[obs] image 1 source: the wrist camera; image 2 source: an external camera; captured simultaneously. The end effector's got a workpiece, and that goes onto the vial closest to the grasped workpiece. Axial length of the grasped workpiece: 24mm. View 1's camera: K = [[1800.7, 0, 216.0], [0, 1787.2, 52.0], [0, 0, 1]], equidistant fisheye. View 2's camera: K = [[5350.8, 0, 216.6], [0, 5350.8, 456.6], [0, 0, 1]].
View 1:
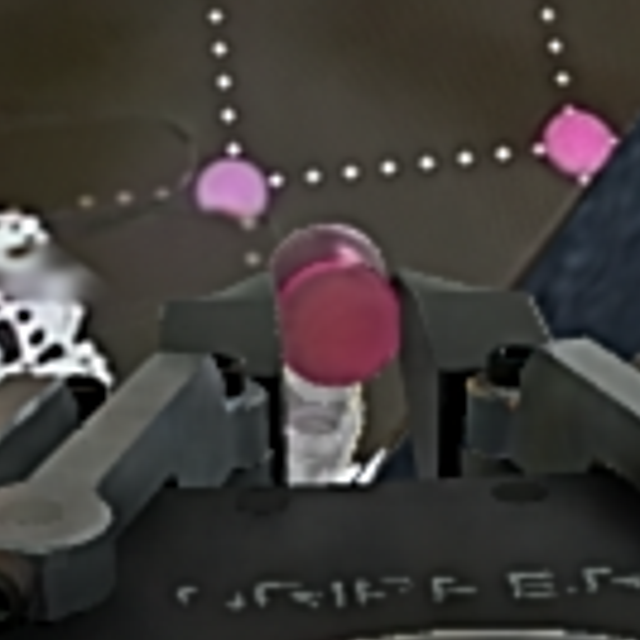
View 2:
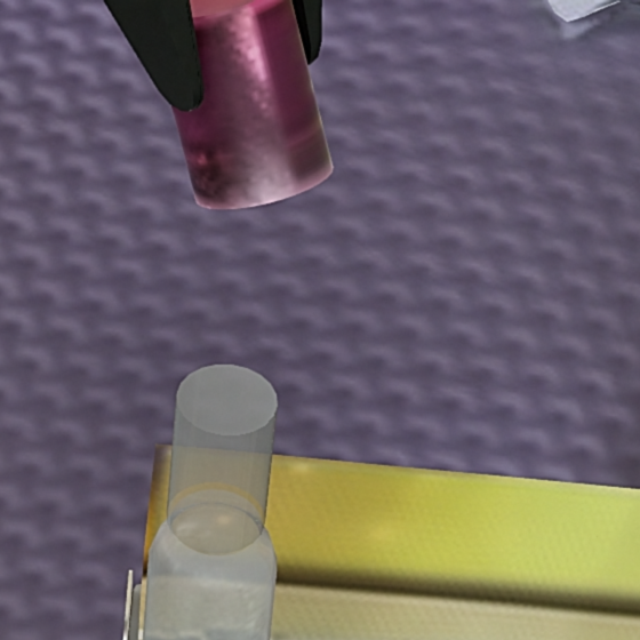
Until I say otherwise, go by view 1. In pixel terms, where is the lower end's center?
x=326, y=284
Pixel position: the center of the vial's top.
x=324, y=365
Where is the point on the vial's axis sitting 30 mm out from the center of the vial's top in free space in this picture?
x=337, y=304
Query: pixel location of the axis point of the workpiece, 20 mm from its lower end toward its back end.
x=335, y=318
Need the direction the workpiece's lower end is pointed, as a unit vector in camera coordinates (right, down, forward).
[0.00, -0.09, 1.00]
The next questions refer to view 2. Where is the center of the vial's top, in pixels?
x=227, y=399
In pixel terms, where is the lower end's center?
x=264, y=184
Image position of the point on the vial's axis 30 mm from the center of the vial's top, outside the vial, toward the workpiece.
x=244, y=221
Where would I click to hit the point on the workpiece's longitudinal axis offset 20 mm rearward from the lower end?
x=224, y=25
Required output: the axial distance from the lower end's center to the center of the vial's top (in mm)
35.9 mm
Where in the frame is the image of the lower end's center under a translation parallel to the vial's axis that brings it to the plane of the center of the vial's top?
x=243, y=398
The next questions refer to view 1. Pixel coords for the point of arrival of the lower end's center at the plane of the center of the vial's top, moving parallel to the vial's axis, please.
x=312, y=360
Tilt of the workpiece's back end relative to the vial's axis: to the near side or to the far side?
Near side
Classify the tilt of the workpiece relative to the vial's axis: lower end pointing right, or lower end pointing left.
Left
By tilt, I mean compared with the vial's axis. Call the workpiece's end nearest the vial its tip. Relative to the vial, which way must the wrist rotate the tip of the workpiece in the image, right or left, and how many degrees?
Right, 6 degrees
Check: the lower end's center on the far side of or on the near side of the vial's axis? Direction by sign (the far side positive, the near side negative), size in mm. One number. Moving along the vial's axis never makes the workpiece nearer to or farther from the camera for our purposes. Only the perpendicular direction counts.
0.5
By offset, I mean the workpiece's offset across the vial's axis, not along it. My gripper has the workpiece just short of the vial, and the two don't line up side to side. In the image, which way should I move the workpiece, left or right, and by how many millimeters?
Right, 2.0 mm
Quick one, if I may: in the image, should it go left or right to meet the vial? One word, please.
right
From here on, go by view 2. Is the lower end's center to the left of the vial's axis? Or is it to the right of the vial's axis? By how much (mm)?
Right, 2.0 mm
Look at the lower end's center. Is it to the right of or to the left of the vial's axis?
Right
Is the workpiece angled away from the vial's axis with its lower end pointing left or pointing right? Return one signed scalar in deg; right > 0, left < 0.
19
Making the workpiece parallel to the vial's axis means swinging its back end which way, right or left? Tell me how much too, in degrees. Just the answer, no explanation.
Right, 19 deg
